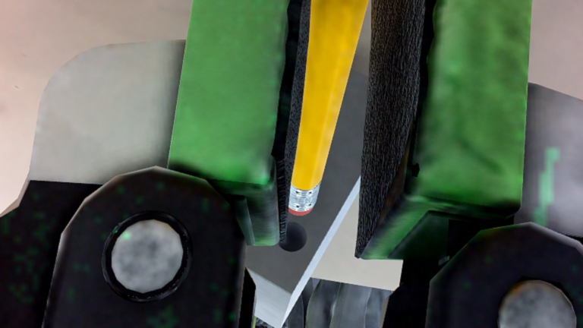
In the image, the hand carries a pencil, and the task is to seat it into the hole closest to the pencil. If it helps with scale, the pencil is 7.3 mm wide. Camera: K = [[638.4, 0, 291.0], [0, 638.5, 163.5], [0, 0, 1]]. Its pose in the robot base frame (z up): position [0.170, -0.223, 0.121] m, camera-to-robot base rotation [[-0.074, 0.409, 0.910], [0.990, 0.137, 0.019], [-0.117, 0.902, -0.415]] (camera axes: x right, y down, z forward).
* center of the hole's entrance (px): (291, 236)
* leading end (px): (299, 203)
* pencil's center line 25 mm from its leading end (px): (308, 156)
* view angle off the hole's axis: 18 degrees
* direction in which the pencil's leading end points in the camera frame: [-0.06, 0.41, 0.91]
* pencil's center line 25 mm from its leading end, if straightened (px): (310, 156)
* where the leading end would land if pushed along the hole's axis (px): (289, 243)
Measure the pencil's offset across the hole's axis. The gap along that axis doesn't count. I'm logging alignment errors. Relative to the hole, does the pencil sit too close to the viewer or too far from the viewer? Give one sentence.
It sits too close to the viewer.
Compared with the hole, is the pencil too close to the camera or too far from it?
Too close
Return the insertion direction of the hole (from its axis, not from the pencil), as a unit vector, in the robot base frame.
[1.00, 0.00, 0.00]
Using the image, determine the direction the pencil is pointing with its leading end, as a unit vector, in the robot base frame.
[1.00, 0.01, 0.00]
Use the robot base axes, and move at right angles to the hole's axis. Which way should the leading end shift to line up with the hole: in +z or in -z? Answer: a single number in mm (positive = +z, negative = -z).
-2
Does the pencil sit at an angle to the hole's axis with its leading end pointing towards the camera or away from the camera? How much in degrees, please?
0 degrees
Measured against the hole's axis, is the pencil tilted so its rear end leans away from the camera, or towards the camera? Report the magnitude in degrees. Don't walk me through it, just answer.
0 degrees
